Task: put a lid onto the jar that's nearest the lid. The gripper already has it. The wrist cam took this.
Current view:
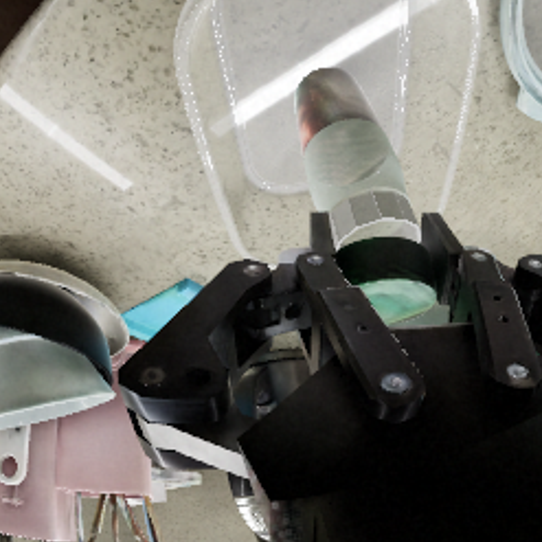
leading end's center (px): [378, 265]
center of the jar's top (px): [378, 247]
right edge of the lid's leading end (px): [431, 255]
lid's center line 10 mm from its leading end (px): [380, 288]
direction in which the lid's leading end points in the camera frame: [-0.01, -0.76, 0.65]
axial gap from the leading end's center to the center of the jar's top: 6.0 mm
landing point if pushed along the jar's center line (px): [374, 253]
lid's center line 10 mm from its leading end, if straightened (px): [385, 287]
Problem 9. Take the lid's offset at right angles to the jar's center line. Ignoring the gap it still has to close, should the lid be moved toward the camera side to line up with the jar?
Yes
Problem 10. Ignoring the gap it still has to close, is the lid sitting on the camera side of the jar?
No
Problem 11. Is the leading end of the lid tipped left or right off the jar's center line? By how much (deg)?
9° right
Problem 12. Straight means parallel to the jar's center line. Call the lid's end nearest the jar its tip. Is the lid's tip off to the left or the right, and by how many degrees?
The right, 9°
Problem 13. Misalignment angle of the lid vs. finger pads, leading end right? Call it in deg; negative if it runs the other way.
0
